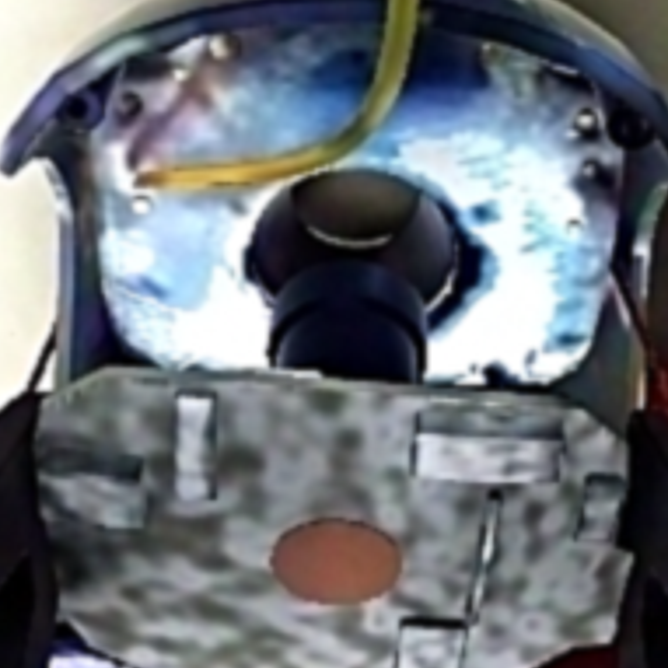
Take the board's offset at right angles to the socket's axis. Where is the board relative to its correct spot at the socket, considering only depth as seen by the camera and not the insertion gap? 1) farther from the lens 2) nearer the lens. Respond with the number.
2

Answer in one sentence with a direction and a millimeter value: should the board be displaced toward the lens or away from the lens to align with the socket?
It should be displaced 3.5 mm away from the lens.
